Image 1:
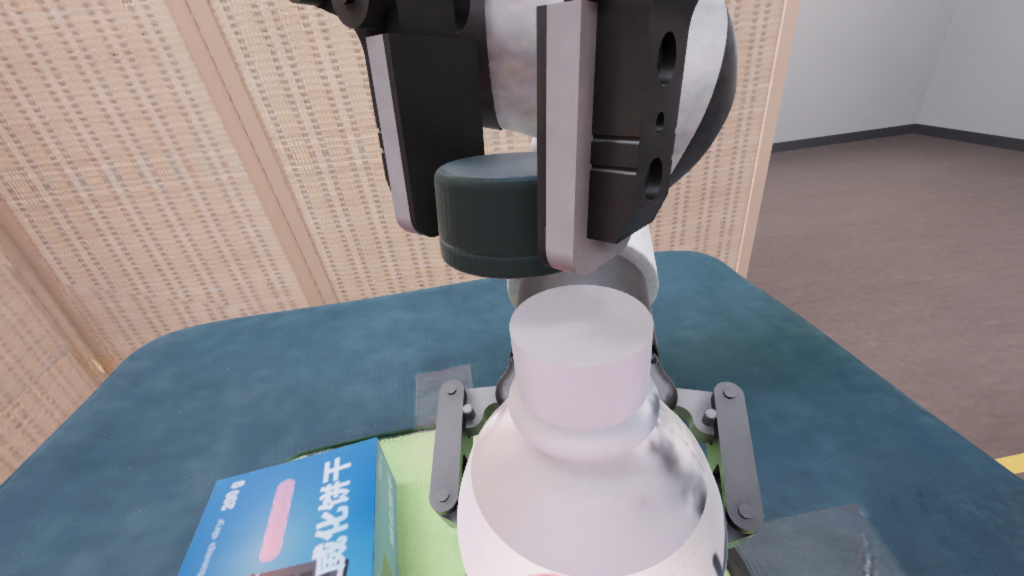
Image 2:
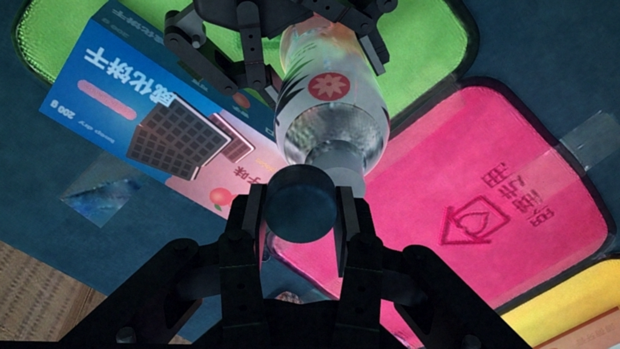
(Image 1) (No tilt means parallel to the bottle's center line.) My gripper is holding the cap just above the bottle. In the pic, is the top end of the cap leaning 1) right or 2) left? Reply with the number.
1
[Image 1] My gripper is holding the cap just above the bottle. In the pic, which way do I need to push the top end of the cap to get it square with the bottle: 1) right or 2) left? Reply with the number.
2
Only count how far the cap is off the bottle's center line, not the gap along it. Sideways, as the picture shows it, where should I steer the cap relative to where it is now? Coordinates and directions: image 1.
Further right
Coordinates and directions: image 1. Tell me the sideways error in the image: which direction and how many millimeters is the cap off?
Left, 11.5 mm
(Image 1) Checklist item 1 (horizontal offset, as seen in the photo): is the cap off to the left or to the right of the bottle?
Left
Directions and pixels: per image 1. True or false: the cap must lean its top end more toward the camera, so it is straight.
True
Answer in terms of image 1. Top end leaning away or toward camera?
away
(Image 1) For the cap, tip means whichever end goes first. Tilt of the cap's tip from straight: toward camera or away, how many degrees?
Toward, 4°
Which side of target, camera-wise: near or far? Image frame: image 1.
Far.
